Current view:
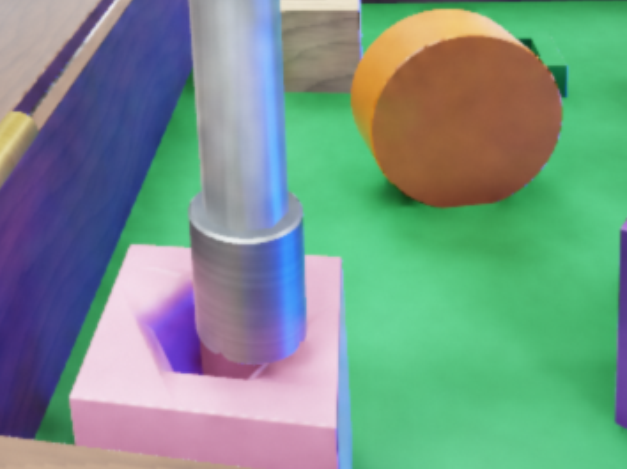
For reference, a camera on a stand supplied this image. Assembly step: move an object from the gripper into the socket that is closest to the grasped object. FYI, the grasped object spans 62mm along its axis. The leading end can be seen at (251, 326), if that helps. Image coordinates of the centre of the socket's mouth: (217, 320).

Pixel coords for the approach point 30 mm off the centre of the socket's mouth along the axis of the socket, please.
(193, 64)
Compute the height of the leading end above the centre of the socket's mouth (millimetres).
2 mm
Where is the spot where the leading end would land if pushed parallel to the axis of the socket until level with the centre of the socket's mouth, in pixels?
(252, 343)
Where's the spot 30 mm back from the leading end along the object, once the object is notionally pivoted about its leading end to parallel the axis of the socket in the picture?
(229, 57)
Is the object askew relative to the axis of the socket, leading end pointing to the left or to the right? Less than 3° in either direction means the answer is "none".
none
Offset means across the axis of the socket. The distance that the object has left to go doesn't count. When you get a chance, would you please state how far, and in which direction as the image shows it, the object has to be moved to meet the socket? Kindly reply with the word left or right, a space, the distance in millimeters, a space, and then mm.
left 3 mm
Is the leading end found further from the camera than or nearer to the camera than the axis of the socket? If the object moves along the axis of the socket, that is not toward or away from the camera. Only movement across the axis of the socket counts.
Nearer
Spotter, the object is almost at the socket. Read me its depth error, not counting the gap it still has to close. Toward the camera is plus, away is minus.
+4 mm
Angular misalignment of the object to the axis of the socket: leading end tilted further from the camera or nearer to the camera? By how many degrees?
Further, 0.4°
